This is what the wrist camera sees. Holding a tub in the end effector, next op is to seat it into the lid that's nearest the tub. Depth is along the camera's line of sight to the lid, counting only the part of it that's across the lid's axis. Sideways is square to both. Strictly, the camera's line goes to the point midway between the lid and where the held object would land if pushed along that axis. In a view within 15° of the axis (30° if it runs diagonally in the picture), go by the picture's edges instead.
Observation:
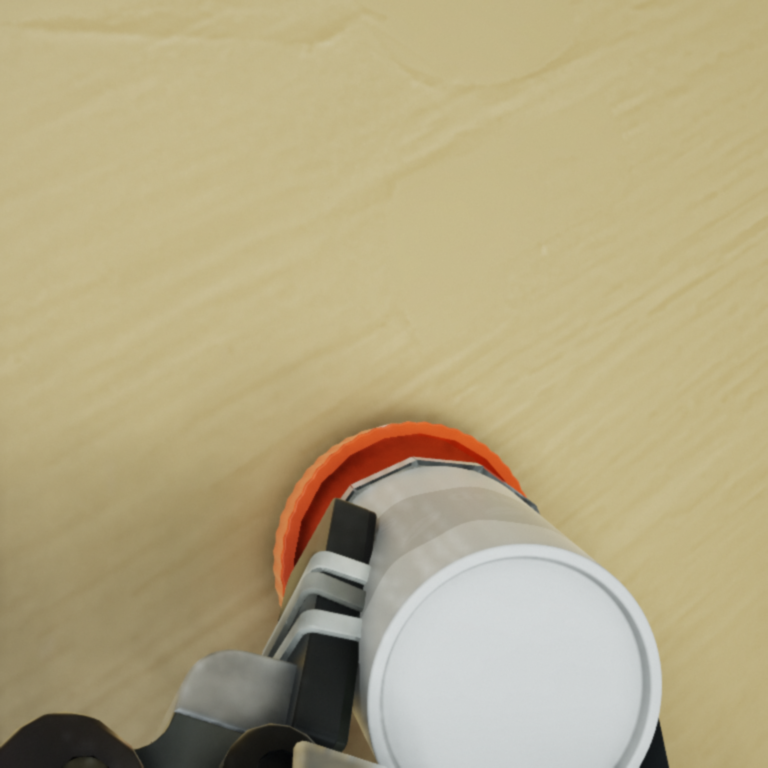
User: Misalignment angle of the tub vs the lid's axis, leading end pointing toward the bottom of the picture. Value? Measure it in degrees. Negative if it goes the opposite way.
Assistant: -9

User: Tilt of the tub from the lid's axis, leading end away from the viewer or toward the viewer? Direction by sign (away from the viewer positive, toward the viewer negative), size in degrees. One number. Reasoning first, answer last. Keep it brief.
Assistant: Leading end at [430, 583]
30 mm back along its center line: [475, 640]
If it were straight, that would be at [513, 616]
The difference has a component of 26.0 px toward the viewer
At about 6.24 px/mm, that's 26.0 / 6.24 = 4.2 mm
Its back end leans asin(4.2 / 30) = 8° that way, so its leading end points away from the viewer
So: 8
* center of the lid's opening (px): [417, 560]
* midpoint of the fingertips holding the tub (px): [458, 587]
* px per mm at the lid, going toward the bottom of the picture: 5.5
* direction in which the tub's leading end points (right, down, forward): [-0.16, -0.03, 0.99]
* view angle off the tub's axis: 20°
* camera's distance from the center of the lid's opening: 15.7 cm
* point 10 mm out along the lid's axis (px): [439, 568]
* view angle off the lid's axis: 24°
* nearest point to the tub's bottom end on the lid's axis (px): [432, 565]
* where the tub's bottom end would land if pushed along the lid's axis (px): [414, 577]
